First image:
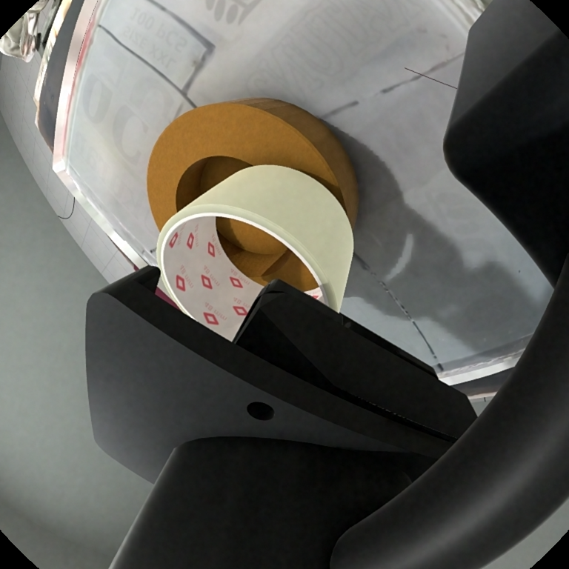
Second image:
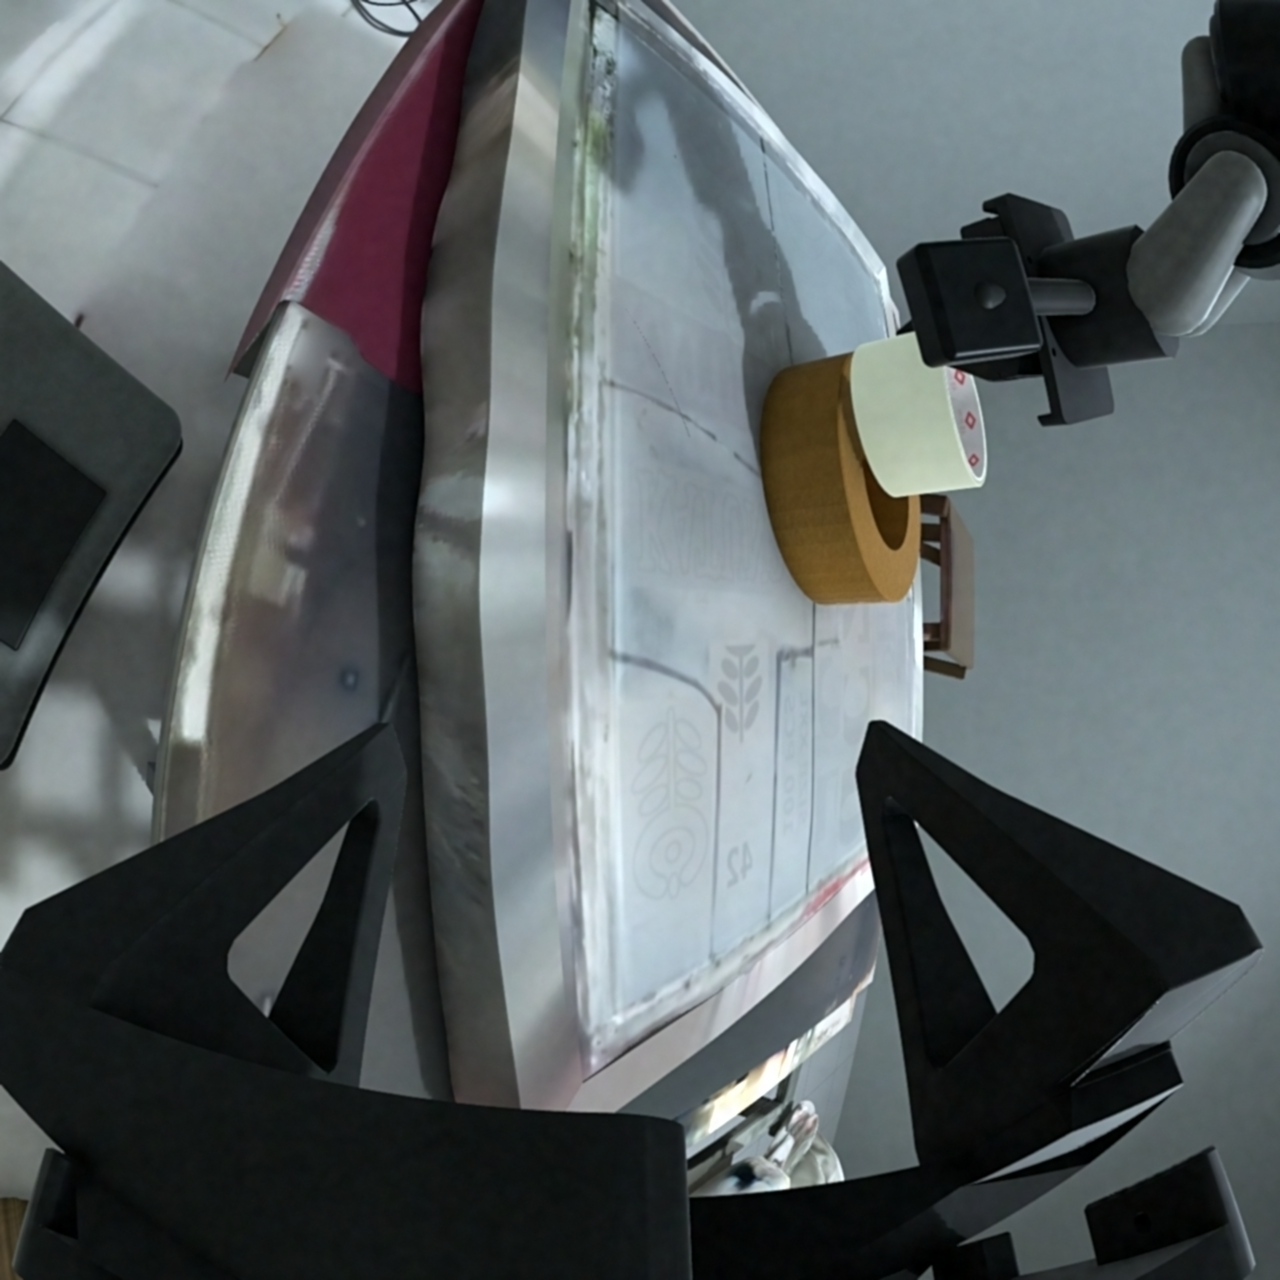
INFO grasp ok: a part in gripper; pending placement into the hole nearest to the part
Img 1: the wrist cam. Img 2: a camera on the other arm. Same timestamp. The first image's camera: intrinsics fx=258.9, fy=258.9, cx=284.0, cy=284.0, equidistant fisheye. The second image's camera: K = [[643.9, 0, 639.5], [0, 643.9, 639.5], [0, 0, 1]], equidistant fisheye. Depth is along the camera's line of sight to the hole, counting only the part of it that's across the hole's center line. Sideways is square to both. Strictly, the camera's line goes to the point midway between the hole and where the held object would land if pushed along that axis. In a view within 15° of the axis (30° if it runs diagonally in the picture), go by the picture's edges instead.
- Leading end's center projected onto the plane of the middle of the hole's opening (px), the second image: (869, 422)
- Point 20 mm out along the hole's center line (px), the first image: (211, 240)
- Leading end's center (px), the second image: (882, 420)
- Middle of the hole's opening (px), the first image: (229, 223)
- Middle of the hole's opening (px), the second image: (887, 475)
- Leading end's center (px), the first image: (275, 240)
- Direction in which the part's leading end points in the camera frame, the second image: [-0.74, 0.02, 0.67]
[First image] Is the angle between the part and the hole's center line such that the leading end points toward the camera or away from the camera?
Away
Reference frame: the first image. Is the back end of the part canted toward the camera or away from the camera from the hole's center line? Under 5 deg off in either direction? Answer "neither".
neither
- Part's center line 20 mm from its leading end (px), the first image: (261, 260)
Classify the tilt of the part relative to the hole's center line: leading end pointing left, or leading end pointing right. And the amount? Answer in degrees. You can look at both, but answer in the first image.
1 deg left
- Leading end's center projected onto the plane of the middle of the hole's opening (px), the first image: (280, 233)
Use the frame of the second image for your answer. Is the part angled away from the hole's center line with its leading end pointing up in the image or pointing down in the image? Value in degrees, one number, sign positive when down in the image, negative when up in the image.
1
